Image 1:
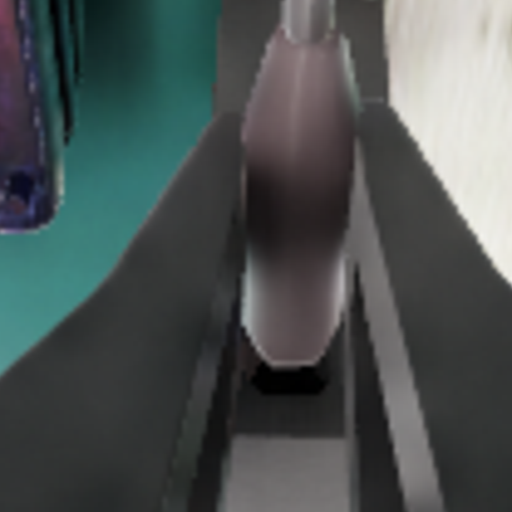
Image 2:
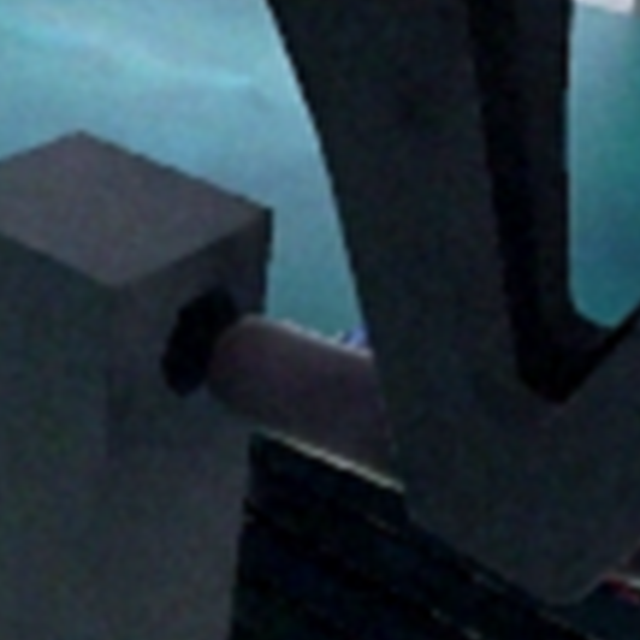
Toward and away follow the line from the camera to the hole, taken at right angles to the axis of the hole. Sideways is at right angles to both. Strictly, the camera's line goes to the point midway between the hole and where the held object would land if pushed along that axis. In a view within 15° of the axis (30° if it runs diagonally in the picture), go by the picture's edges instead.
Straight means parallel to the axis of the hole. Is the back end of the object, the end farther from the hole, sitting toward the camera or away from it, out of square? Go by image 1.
Toward the camera
